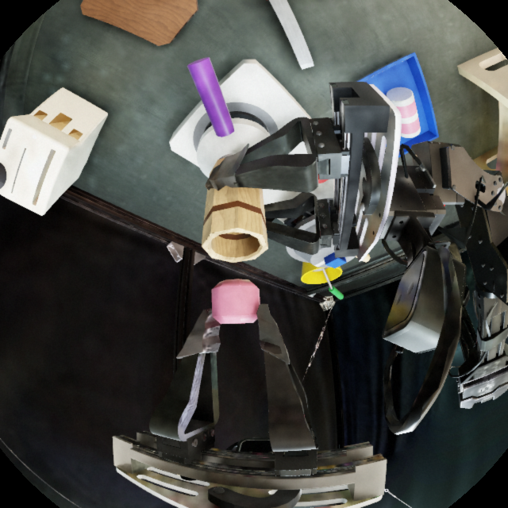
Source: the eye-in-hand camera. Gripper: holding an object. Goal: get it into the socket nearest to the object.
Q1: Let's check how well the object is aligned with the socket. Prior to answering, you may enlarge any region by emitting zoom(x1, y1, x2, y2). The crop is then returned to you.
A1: zoom(150, 200, 300, 350)
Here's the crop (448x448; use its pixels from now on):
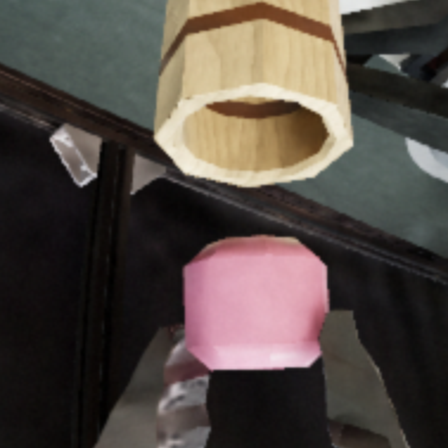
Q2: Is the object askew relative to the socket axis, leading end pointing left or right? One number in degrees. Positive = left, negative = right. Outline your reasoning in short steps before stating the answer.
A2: Leading end at (255, 245)
20 mm back along its center line: (259, 343)
If it were straight, that would be at (257, 340)
The difference has a component of 2.1 px right
At about 5.12 px/mm, that's 2.1 / 5.12 = 0.4 mm
Its rear end leans asin(0.4 / 20) = 1° that way, so its leading end points left
Answer: 1
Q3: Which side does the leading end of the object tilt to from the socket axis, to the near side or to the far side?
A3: Near side
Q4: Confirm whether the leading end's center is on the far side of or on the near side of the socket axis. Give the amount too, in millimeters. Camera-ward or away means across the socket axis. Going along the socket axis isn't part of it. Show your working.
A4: Leading end at (255, 245), socket at (254, 142)
Gap along the axis ≈ 26.1 mm
Pushed straight in, it lands at (254, 135)
Its miss has a component of 6.8 px to the near side
Scale that way ≈ 2.33 px/mm
Offset = 6.8 / 2.33 = 2.9 mm
Answer: 2.9 mm to the near side
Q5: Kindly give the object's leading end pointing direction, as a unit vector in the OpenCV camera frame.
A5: [-0.05, -0.95, 0.31]
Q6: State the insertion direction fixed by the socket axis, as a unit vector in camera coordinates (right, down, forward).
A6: [-0.05, -0.87, 0.49]
